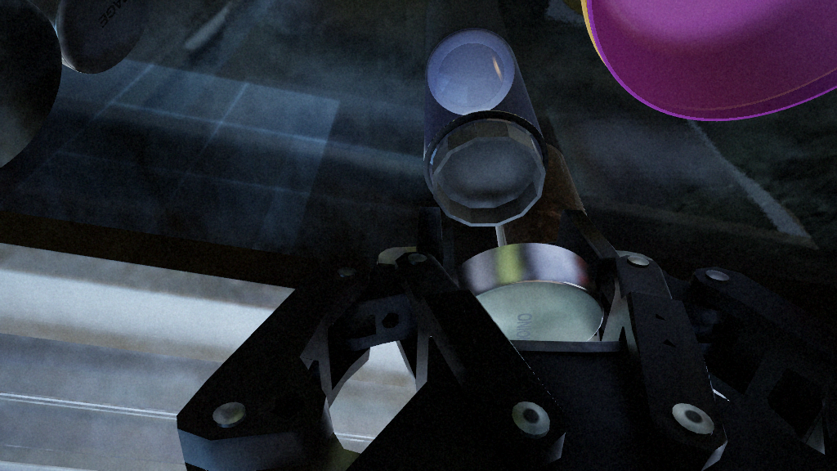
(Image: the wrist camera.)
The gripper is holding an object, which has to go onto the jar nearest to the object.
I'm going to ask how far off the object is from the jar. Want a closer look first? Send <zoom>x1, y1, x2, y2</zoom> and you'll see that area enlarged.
<zoom>380, 30, 680, 330</zoom>
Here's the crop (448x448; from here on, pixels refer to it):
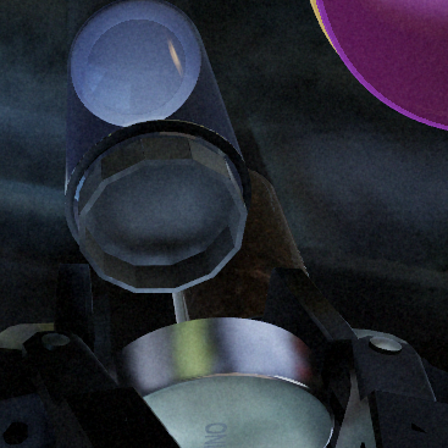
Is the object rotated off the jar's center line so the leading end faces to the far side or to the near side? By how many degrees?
Near side, 5°
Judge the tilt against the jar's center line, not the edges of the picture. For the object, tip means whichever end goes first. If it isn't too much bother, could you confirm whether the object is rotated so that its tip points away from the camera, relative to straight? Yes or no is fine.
No
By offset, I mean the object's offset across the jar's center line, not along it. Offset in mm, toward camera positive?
-14.6 mm
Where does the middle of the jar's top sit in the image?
[161, 231]
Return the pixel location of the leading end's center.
[204, 389]
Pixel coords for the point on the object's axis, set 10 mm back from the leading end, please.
[212, 432]
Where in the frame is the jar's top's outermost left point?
[78, 246]
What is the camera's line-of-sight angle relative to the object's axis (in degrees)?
55°
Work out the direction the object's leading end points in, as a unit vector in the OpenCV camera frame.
[0.00, -0.74, 0.68]
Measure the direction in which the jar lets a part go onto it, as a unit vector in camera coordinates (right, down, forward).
[0.02, -0.68, 0.74]
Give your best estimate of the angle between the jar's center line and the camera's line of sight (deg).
37°
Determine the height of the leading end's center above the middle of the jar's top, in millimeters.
34.2 mm
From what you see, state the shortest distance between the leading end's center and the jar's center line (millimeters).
15.0 mm
